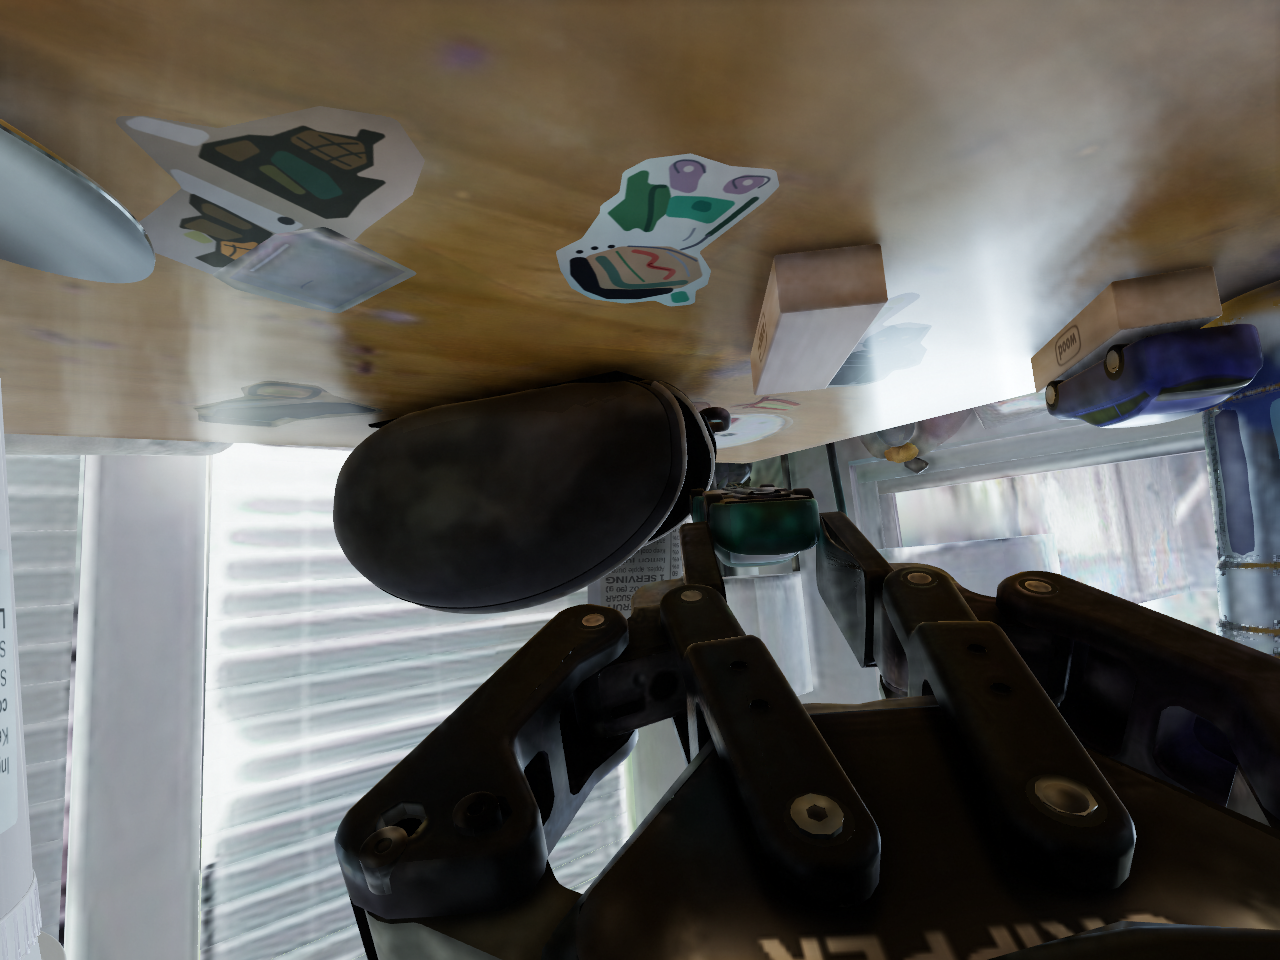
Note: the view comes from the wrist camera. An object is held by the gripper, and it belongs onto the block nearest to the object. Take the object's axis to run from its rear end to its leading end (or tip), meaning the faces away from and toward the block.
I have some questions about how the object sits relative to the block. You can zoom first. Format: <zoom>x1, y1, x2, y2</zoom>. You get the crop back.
<zoom>500, 240, 960, 700</zoom>
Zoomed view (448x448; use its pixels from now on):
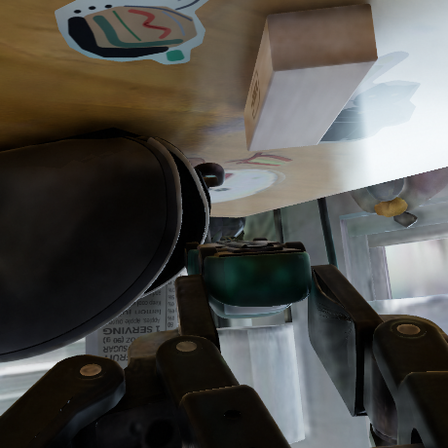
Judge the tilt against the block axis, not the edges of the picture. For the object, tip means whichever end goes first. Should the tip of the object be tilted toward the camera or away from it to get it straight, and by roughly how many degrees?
Away from the camera, 8°
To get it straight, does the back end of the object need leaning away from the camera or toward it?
Toward the camera
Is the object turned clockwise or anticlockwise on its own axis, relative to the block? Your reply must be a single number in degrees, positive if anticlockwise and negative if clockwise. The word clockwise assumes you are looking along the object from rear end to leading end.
-5
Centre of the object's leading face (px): [237, 241]
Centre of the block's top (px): [299, 115]
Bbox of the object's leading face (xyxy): [184, 236, 299, 246]
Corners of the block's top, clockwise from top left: [271, 71], [380, 59], [318, 145], [246, 152]
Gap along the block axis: 35.2 mm
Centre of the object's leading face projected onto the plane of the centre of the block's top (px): [225, 123]
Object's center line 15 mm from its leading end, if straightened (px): [242, 293]
